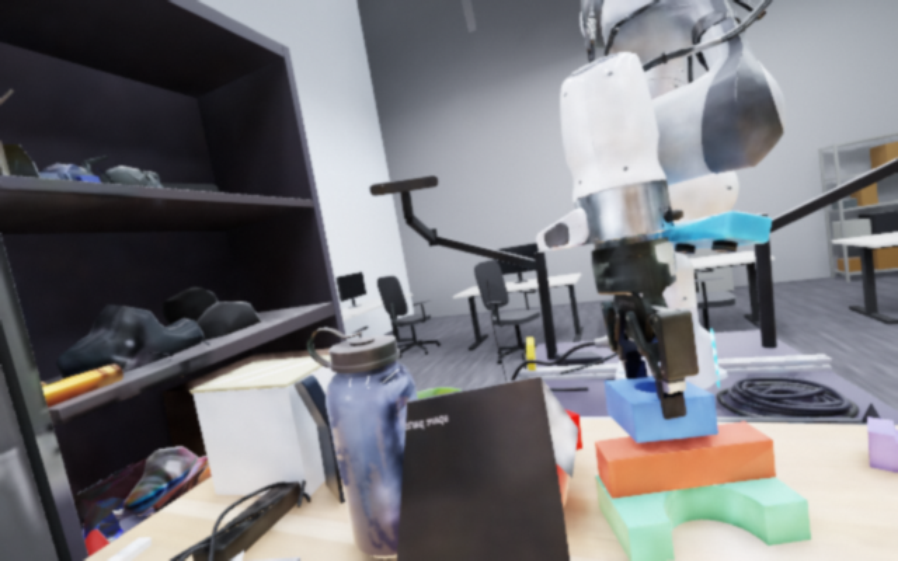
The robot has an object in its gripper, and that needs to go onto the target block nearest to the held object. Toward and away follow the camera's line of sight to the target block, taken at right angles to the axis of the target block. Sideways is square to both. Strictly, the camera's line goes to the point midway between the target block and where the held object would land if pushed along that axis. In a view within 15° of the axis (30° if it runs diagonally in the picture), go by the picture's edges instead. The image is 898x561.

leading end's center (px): (658, 423)
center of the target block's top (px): (678, 439)
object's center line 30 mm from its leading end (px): (654, 394)
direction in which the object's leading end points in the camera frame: [0.12, 0.99, 0.02]
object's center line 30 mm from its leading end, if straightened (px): (654, 395)
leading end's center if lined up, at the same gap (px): (677, 434)
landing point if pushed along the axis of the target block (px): (658, 428)
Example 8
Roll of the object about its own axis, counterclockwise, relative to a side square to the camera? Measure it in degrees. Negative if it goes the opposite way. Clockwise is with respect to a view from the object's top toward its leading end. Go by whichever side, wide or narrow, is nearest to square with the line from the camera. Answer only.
23
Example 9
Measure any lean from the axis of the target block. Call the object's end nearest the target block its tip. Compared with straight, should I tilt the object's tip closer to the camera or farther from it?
Farther from the camera.
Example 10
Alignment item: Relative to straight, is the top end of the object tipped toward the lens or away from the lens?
The top end is tipped 5° away from the lens.
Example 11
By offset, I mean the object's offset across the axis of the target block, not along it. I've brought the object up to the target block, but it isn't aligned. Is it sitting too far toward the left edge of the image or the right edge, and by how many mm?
The left edge, 16.3 mm
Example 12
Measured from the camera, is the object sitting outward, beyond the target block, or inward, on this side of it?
Outward
